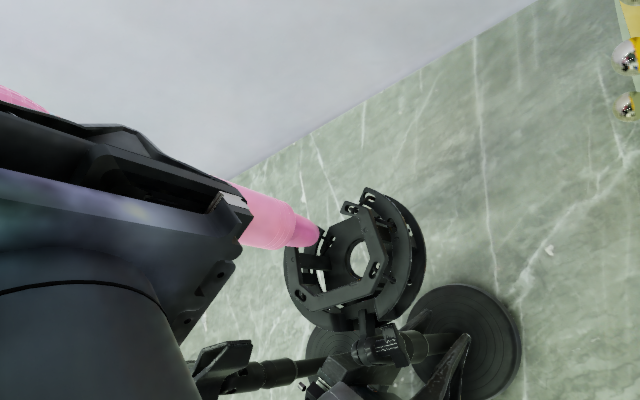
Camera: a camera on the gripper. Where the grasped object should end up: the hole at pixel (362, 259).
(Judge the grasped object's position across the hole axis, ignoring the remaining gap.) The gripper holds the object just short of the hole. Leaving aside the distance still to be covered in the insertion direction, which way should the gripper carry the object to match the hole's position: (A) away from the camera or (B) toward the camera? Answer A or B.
B
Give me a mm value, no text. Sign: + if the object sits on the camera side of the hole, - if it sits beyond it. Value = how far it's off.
-17.9
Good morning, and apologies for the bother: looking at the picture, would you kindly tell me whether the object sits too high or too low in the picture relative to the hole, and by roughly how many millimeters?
Too high, by 8.5 mm
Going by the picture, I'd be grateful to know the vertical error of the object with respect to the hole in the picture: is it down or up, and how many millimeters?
Up, 8.5 mm
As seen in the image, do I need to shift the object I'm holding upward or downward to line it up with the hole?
downward
